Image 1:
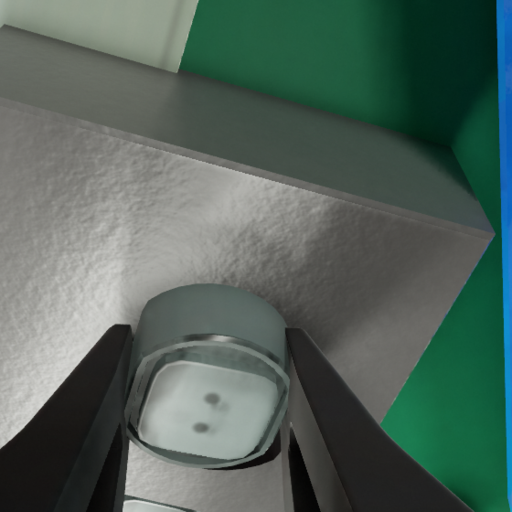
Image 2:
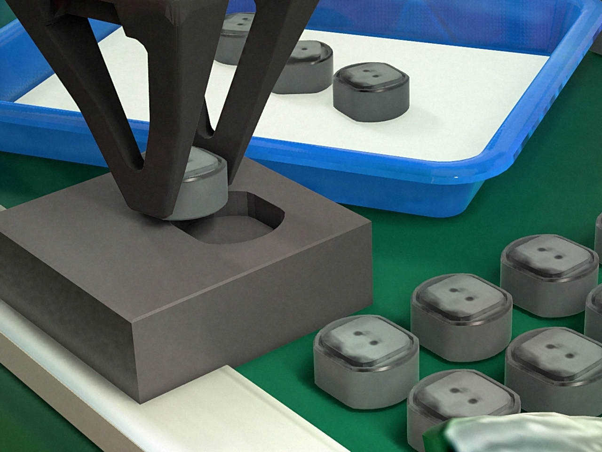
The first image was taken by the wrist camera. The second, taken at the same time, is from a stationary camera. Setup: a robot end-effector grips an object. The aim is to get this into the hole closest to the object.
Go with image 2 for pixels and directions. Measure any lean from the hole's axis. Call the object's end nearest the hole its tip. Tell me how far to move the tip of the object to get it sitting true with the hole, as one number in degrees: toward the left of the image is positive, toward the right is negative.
-2°

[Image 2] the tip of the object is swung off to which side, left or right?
left

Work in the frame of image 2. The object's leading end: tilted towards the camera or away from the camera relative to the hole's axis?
towards

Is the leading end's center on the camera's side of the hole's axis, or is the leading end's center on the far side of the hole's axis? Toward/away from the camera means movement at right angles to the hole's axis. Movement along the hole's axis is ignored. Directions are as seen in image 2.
far side

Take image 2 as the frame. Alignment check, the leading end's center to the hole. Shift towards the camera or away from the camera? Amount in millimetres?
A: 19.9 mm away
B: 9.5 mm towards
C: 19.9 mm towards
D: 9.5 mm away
B

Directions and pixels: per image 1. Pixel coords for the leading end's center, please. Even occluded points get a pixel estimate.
(206, 346)

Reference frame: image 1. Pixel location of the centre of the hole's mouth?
(215, 410)

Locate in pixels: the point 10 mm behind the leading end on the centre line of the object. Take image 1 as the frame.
(206, 393)

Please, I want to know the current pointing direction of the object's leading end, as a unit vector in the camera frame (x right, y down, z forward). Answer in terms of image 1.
[-0.01, -0.48, 0.88]

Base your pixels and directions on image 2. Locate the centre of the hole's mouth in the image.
(227, 216)

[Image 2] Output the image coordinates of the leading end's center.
(180, 202)

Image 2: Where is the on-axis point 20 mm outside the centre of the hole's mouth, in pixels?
(222, 153)

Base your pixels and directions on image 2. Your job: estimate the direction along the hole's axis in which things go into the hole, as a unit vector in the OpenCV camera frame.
[0.04, 0.88, 0.47]

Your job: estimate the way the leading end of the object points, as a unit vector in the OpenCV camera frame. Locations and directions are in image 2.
[0.01, 0.91, 0.41]

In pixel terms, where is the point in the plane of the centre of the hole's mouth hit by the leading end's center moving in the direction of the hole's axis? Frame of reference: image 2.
(180, 205)

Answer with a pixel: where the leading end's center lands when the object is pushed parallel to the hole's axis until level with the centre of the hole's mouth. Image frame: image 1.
(207, 342)
